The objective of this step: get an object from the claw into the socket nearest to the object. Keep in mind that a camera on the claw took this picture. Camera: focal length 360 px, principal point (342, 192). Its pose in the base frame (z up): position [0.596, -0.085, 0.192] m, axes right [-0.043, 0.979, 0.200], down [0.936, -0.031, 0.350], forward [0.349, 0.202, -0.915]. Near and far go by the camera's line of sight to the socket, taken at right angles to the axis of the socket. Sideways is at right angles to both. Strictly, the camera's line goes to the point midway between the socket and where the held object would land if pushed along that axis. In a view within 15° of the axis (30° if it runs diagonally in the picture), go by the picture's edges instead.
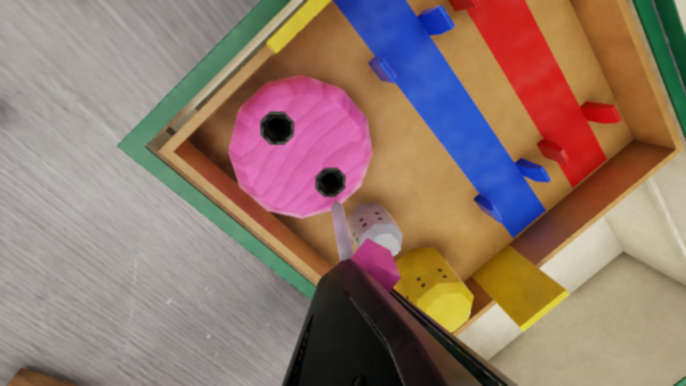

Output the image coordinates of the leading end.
(336, 202)

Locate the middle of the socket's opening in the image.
(330, 182)

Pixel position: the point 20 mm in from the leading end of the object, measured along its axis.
(342, 235)

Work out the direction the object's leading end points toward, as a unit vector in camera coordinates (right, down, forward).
[-0.11, -0.44, 0.89]

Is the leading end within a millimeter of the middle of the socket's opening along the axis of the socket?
yes

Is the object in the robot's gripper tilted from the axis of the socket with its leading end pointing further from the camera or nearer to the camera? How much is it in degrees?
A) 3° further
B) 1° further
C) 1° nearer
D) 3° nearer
D

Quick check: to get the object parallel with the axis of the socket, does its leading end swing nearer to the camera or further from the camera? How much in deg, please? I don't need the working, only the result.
further, 3°

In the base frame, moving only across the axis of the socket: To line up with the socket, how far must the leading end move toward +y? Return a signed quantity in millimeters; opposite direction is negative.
-1.9

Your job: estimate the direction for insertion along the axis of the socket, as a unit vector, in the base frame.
[0.00, 0.00, -1.00]

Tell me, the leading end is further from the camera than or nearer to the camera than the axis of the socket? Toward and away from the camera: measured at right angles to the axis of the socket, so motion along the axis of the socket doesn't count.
further

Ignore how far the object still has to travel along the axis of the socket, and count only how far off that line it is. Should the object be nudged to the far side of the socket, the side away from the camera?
No

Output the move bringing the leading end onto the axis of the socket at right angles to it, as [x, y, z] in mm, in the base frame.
[-6.9, -1.9, 0.0]

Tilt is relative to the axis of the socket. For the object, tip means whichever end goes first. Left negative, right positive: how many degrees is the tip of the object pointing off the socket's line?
7°

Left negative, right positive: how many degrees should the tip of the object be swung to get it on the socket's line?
-7°

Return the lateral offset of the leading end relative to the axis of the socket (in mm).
7.2 mm
